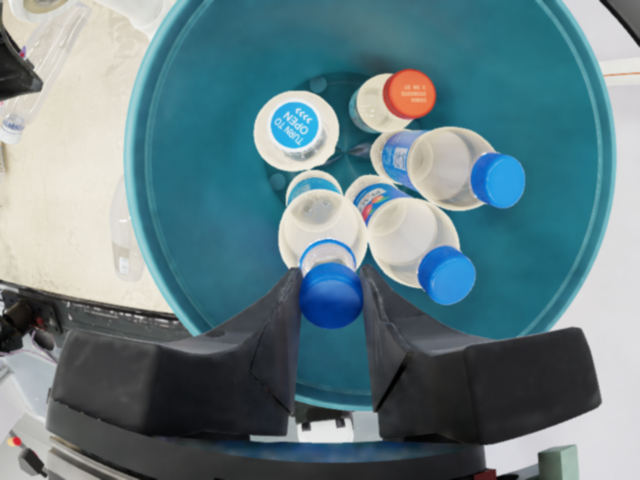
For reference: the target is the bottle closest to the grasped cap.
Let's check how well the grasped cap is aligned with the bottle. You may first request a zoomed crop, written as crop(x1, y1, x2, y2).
crop(280, 230, 400, 350)
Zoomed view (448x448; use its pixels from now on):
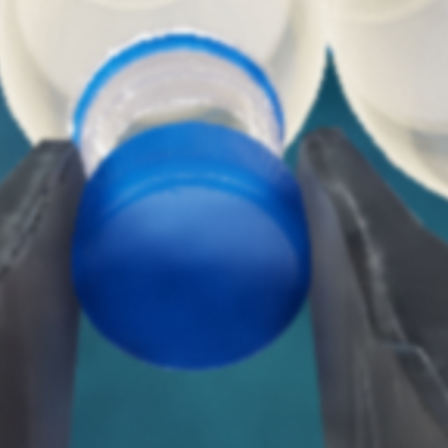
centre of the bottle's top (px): (186, 179)
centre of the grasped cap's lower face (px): (191, 228)
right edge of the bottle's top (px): (279, 161)
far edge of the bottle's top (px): (201, 258)
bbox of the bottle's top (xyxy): [93, 91, 278, 259]
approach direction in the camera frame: [-0.05, -0.32, 0.94]
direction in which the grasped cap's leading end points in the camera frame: [0.03, -0.29, 0.96]
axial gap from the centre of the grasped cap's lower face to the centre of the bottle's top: 4.1 mm
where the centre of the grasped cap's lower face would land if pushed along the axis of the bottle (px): (189, 214)
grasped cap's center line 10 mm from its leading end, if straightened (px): (199, 267)
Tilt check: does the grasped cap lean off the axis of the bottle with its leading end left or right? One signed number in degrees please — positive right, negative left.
5
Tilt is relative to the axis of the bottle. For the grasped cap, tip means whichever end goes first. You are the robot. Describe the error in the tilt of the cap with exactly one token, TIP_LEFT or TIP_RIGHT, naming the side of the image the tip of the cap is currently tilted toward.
TIP_RIGHT
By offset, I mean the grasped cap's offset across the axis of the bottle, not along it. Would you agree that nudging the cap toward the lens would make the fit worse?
No
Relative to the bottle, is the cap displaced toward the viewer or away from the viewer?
Away from the viewer
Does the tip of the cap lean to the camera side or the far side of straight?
It leans to the far side, by 3°.
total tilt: 5°
